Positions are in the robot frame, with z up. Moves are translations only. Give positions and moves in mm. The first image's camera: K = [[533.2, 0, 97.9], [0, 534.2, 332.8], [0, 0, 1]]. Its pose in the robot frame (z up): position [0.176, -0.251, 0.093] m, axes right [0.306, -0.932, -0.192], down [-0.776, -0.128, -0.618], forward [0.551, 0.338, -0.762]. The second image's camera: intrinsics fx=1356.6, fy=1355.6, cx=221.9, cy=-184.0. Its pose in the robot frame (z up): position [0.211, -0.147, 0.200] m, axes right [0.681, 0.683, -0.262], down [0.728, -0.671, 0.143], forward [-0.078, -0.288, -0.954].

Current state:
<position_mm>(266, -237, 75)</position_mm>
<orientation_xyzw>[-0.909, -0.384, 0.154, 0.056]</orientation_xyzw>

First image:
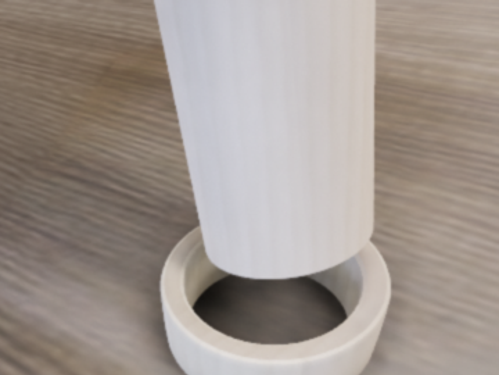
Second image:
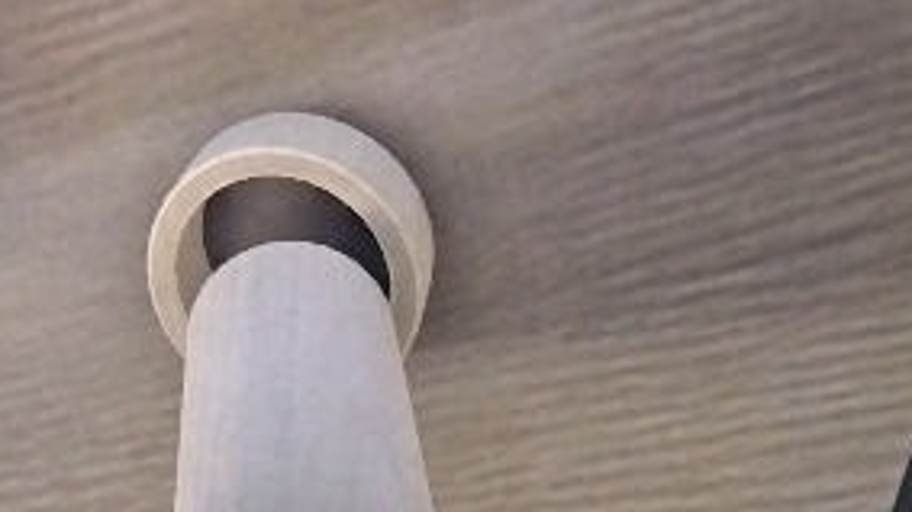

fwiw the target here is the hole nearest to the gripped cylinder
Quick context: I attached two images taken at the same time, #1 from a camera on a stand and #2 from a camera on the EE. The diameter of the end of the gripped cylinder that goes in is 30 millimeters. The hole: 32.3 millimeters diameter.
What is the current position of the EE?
(266, -237, 75)
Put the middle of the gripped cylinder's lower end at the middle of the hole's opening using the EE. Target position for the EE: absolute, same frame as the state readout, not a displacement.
(260, -235, 70)
